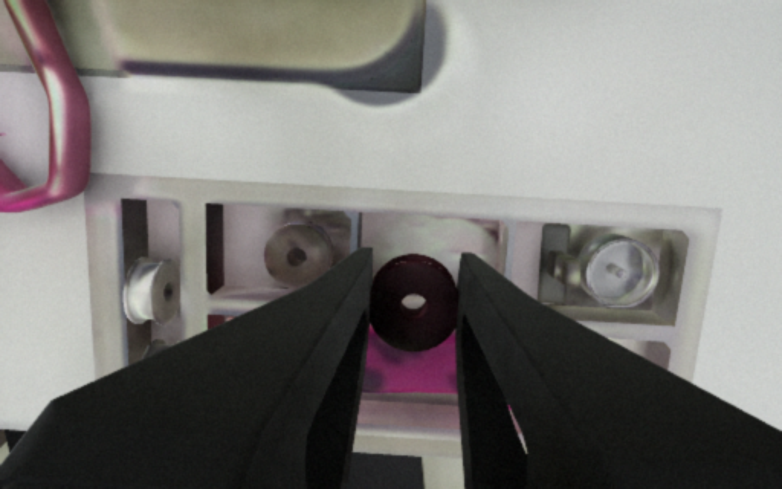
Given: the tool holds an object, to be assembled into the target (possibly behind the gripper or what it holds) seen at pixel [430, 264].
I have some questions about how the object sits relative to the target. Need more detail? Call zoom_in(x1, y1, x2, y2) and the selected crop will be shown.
zoom_in(250, 80, 600, 430)
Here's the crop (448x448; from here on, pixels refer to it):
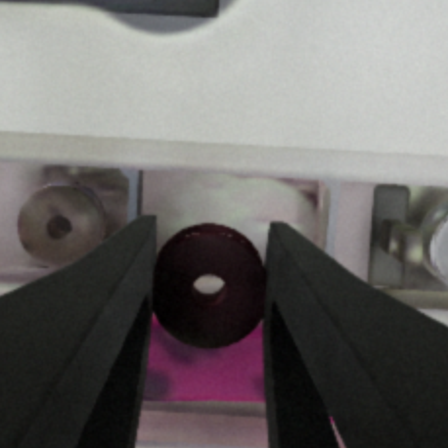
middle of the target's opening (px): [230, 237]
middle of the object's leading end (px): [208, 277]
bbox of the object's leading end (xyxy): [152, 223, 264, 331]
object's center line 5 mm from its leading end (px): [208, 285]
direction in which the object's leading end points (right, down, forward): [0.03, -0.18, 0.98]
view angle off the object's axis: 16.0°
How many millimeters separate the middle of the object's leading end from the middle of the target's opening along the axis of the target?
Can't tell exactly from nearly end-on: roughly 19 to 35 mm. A look from the side would settle it.
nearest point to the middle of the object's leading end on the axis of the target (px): [239, 275]
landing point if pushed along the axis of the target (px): [206, 238]
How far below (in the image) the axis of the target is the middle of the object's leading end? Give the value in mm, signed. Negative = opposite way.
0.4
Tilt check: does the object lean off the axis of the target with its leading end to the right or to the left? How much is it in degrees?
0.0°
